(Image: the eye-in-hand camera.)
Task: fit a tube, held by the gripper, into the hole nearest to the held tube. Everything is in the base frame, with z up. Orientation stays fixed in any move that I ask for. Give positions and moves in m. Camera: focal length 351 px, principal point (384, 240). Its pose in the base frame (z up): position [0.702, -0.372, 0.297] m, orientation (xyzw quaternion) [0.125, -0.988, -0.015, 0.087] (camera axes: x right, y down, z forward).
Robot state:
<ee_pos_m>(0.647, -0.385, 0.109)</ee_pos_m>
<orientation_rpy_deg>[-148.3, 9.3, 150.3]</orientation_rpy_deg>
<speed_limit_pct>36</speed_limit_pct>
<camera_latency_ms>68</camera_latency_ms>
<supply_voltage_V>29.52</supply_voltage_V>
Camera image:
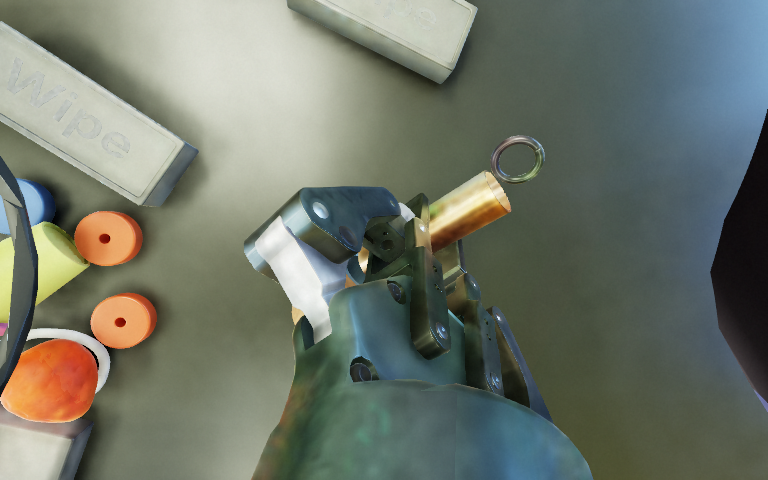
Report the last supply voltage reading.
29.52 V
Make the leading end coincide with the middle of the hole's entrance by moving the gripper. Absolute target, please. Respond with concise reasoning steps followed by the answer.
Now at (0.647, -0.385, 0.109)
Move by (0.001, 0.005, 0.002)
x: 0.647 + 0.001 = 0.648
y: -0.385 + 0.005 = -0.380
z: 0.109 + 0.002 = 0.111
Final answer: (0.648, -0.380, 0.111)
